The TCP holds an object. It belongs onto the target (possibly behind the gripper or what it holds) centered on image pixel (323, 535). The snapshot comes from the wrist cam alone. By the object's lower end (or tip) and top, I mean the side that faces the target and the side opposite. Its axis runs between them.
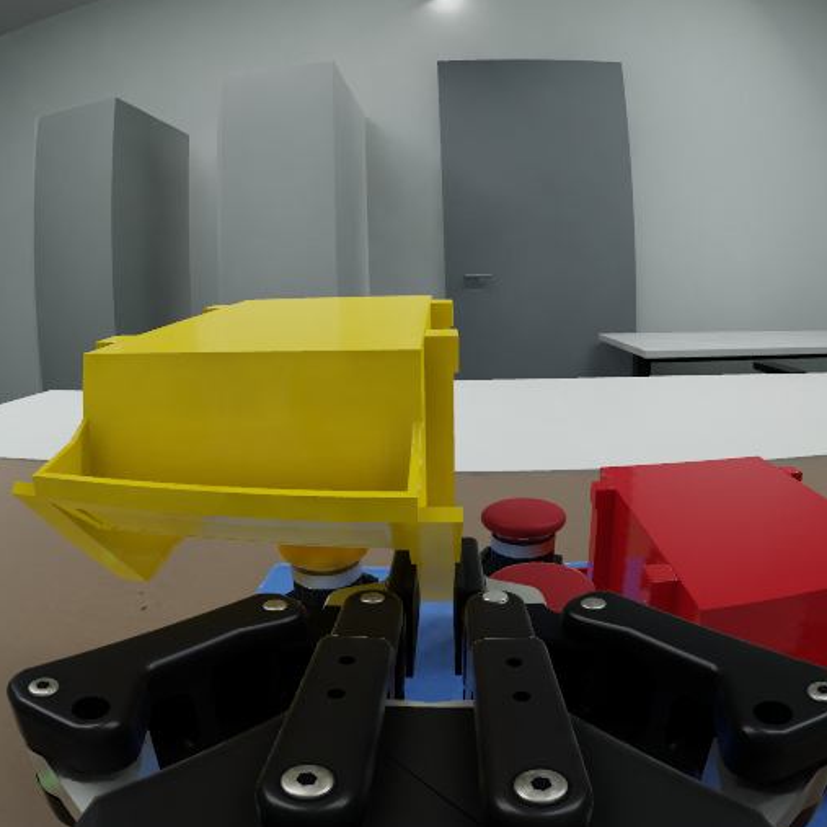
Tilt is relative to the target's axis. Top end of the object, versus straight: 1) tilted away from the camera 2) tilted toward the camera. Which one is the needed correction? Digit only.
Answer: 1

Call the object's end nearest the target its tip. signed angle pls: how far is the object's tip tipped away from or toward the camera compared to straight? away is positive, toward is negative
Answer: +4.4°

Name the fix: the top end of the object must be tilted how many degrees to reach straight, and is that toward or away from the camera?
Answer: 4.4 degrees away from the camera
